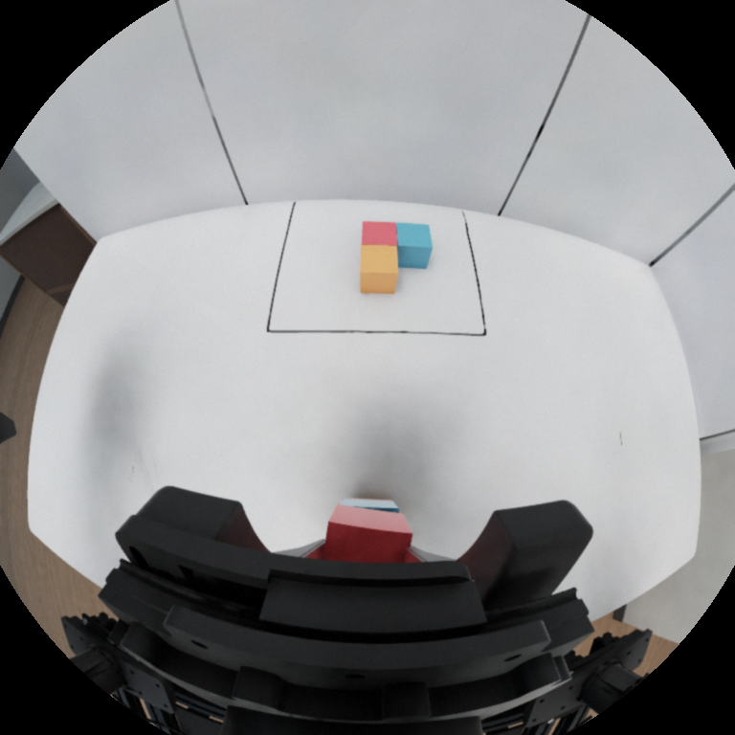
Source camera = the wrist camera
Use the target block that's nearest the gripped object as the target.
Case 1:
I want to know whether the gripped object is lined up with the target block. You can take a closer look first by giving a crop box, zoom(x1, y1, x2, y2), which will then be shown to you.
zoom(280, 470, 420, 610)
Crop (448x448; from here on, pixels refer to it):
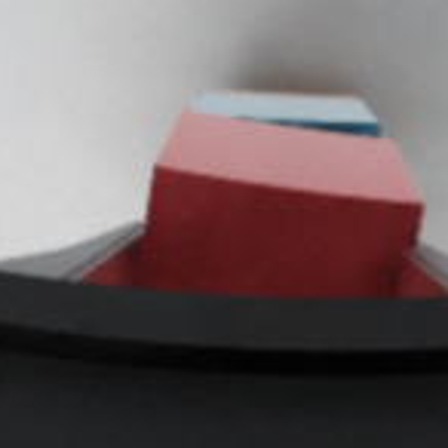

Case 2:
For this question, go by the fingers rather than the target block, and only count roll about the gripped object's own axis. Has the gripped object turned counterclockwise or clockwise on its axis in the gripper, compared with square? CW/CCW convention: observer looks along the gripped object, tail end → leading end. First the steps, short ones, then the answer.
Across its leading end, its midline runs from (165, 204) to (374, 235)
Square in the fingers, that would run from (164, 215) to (376, 223)
So it's rolled about 7° clockwise
=> Clockwise

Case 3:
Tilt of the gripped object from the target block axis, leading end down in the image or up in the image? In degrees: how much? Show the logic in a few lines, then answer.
Leading end at (270, 222)
30 mm back along its center line: (268, 282)
If it were straight, that would be at (271, 267)
The difference has a component of 14.6 px down in the image
At about 5.66 px/mm, that's 14.6 / 5.66 = 2.6 mm
Its tail end leans asin(2.6 / 30) = 5° that way, so its leading end points up in the image
=> Up, 5°

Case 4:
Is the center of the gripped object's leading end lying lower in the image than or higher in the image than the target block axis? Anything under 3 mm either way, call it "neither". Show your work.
Leading end at (270, 222), target block at (279, 209)
Gap along the axis ≈ 18.5 mm
Pushed straight on, it lands at (269, 200)
Its miss has a component of 9.4 px up in the image
Scale that way ≈ 4.45 px/mm
Offset = 9.4 / 4.45 = 2.1 mm
=> neither

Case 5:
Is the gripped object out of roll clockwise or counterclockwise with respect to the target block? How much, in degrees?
Clockwise, 6°

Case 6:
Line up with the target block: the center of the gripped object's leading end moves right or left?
Right
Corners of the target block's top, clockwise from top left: (187, 112), (381, 122), (369, 298), (177, 289)
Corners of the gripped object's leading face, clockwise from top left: (181, 108), (392, 139), (356, 323), (151, 294)
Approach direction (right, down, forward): [-0.02, 0.33, 0.94]
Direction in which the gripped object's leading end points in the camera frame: [0.00, 0.25, 0.97]
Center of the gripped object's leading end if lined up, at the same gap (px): (280, 232)
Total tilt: 5°
